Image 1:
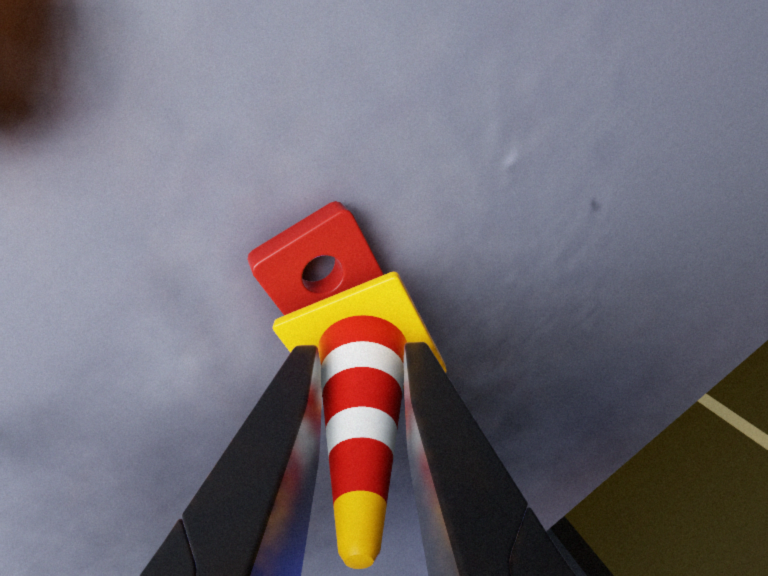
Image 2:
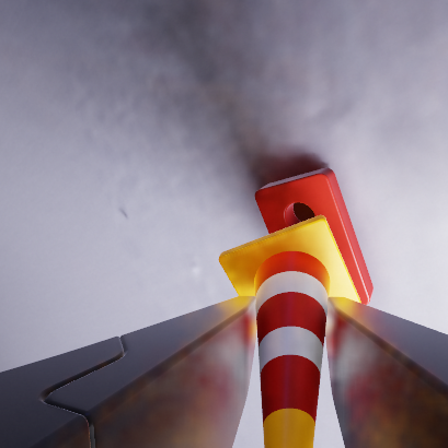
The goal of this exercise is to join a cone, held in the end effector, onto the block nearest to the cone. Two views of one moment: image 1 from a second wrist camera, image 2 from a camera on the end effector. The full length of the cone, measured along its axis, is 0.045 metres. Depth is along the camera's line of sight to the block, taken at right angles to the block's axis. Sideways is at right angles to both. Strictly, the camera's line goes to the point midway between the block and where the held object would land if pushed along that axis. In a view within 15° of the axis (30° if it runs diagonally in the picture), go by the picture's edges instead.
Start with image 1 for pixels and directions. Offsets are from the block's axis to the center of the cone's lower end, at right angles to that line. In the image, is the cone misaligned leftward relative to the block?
Yes
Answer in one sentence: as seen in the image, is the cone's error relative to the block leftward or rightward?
Its error is leftward.
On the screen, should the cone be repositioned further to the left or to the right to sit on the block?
It should be repositioned further to the right.
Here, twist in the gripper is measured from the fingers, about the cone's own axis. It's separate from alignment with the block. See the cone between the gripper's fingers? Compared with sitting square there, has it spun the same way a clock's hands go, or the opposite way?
It has spun the opposite way to a clock's hands, by 24°.
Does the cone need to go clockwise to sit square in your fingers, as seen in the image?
Yes
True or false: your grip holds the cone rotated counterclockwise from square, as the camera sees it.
True
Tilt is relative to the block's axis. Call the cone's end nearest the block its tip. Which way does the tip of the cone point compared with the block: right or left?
Right
